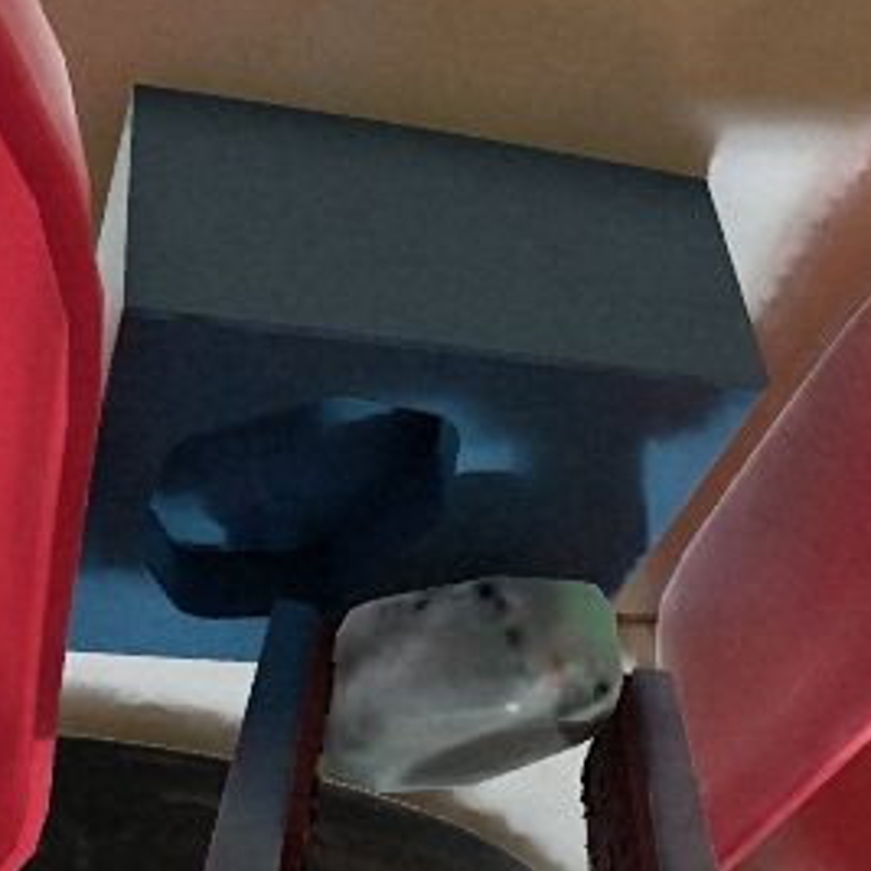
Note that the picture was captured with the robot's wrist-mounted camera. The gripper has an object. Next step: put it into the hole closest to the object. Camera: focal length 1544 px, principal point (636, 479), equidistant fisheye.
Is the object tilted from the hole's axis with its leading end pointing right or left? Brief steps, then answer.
Leading end at (455, 626)
10 mm back along its center line: (462, 703)
If it were straight, that would be at (465, 697)
The difference has a component of 3.0 px left
At about 8.17 px/mm, that's 3.0 / 8.17 = 0.4 mm
Its back end leans asin(0.4 / 10) = 2° that way, so its leading end points right
Answer: Right
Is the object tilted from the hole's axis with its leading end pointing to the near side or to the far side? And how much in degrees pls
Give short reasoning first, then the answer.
Leading end at (455, 626)
10 mm back along its center line: (462, 703)
If it were straight, that would be at (465, 697)
The difference has a component of 7.7 px to the far side
At about 3.74 px/mm, that's 7.7 / 3.74 = 2.1 mm
Its back end leans asin(2.1 / 10) = 12° that way, so its leading end points to the near side
Answer: Near side, 12 degrees
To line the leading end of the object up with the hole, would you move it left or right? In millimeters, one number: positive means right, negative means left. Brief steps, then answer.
Leading end at (455, 626), hole at (296, 520)
Gap along the axis ≈ 6.1 mm
Pushed straight in, it lands at (449, 585)
Its miss has a component of 144.6 px right
Scale that way ≈ 8.2 px/mm
Offset = 144.6 / 8.2 = 17.6 mm
Answer: -17.6
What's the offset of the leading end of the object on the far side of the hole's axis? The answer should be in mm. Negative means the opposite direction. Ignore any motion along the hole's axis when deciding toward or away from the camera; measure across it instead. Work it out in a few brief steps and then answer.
Leading end at (455, 626), hole at (296, 520)
Gap along the axis ≈ 6.1 mm
Pushed straight in, it lands at (449, 585)
Its miss has a component of 80.6 px to the far side
Scale that way ≈ 4.47 px/mm
Offset = 80.6 / 4.47 = 18.0 mm
Answer: 18.0
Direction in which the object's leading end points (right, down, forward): [-0.13, -0.91, 0.39]
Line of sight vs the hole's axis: 56 degrees
